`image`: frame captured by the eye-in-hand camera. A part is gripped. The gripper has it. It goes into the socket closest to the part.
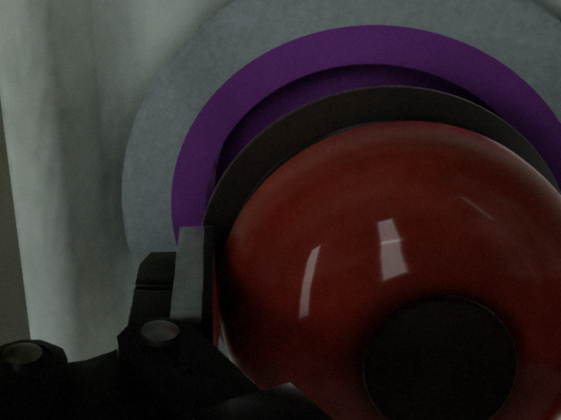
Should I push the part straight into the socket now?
Not yet. Tilt the part's back end 11 degrees to the left and 3 degrees further from the camera, pivoting on its leading end. Shift the part 2.5 mm to the left and 2.3 mm further from the camera. Then slide it straight in.

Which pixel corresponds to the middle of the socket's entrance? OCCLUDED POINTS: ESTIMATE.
(365, 221)

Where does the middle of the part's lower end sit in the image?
(377, 258)

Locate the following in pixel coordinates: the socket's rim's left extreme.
(205, 215)

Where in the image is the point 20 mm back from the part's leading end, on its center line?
(399, 303)

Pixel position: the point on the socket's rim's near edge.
(367, 63)

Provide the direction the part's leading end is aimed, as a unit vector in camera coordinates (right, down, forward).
[0.07, -0.27, 0.96]

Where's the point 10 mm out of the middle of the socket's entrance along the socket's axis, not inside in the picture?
(364, 240)

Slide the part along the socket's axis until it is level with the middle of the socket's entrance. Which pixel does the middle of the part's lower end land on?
(377, 212)

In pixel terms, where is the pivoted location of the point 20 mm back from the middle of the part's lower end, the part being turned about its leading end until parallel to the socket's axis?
(377, 308)
